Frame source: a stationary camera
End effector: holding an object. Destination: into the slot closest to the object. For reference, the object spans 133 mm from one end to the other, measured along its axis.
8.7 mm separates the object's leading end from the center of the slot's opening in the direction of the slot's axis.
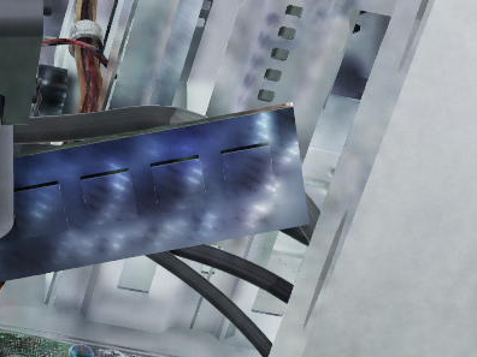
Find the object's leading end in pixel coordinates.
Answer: (300, 164)

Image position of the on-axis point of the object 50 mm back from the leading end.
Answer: (46, 211)

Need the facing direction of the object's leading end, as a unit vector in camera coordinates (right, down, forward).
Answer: [0.98, -0.19, 0.07]

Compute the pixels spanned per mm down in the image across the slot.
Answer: 5.1

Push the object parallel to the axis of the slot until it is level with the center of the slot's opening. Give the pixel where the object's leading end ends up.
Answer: (343, 173)

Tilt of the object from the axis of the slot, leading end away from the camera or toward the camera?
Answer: toward

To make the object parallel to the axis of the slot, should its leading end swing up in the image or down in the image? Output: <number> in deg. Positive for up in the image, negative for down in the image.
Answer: -22

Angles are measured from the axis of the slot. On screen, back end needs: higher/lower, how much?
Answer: Higher, 22°
